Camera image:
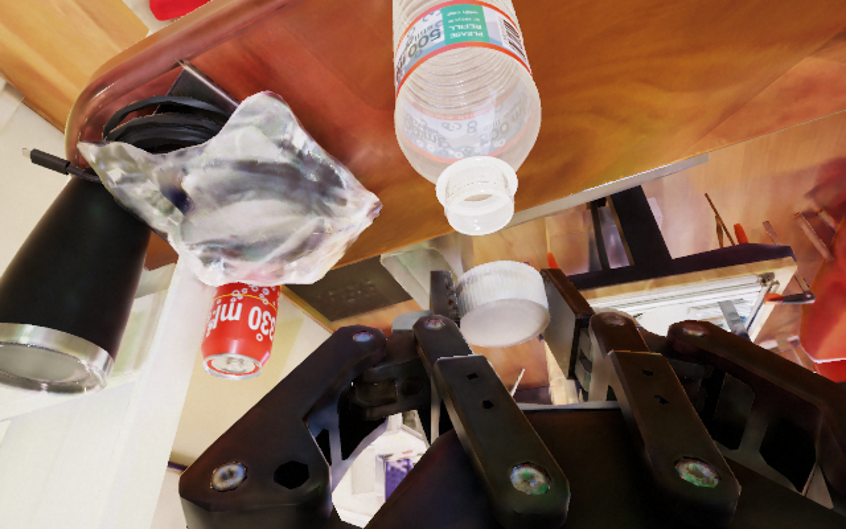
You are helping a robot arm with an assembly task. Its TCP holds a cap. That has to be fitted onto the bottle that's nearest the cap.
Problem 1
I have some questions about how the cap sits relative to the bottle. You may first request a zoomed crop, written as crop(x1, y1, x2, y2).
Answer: crop(350, 160, 600, 410)
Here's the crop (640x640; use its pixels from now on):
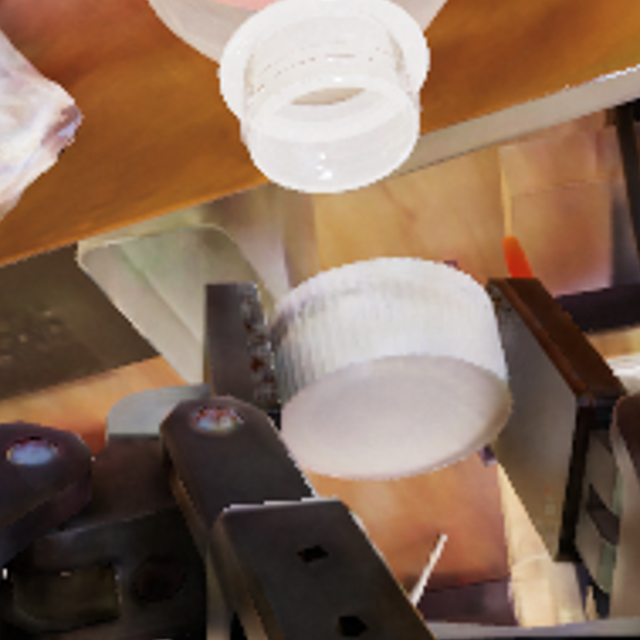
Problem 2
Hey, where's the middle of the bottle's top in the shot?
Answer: (333, 139)
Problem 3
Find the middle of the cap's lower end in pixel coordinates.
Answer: (376, 329)
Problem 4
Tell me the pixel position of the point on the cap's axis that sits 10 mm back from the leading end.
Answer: (387, 392)
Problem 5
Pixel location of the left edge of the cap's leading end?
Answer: (261, 347)
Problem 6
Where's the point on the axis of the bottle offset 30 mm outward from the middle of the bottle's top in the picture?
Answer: (357, 308)
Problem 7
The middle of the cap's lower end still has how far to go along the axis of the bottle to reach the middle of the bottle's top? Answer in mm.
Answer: 34 mm
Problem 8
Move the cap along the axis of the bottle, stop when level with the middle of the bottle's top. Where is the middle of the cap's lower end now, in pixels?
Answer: (347, 136)
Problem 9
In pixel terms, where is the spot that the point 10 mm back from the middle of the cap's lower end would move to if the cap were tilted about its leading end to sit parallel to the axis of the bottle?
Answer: (385, 395)
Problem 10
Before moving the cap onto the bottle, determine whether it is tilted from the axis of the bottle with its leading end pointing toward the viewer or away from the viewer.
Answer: Away
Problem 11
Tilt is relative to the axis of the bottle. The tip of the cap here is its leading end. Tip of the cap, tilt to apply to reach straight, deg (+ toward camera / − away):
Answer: 4°
